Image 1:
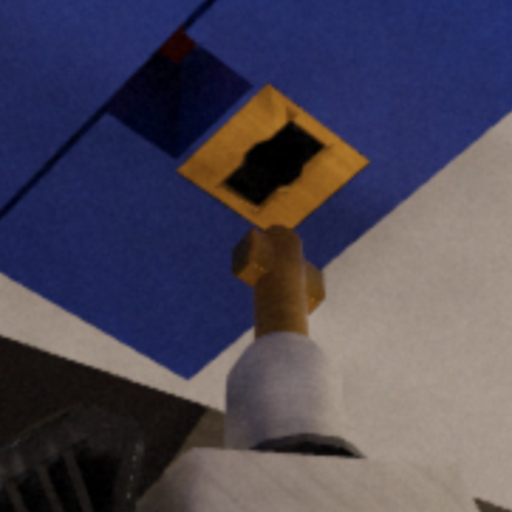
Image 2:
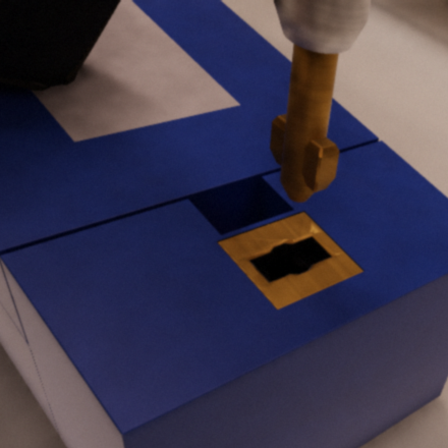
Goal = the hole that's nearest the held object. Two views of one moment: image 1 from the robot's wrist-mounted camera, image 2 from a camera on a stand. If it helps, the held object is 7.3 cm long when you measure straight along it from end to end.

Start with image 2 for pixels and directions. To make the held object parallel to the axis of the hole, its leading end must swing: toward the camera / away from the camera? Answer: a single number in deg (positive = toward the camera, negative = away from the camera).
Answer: -5
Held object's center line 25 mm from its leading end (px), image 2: (317, 39)
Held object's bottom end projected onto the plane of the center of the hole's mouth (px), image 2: (291, 258)

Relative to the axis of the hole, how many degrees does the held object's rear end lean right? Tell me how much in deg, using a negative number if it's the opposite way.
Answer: 1
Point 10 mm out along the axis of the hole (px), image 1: (275, 213)
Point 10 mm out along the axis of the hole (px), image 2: (296, 211)

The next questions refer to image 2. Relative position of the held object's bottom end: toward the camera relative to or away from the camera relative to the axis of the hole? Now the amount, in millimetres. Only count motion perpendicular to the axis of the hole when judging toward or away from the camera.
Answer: Toward, 0.5 mm

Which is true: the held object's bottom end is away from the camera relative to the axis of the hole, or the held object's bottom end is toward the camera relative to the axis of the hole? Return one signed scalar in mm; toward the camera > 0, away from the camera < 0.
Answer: 0.5
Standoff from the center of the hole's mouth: 13.2 mm
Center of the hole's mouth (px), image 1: (273, 166)
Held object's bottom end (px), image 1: (276, 233)
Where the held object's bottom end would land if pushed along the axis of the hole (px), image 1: (274, 169)
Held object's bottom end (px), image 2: (297, 198)
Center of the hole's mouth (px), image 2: (291, 256)
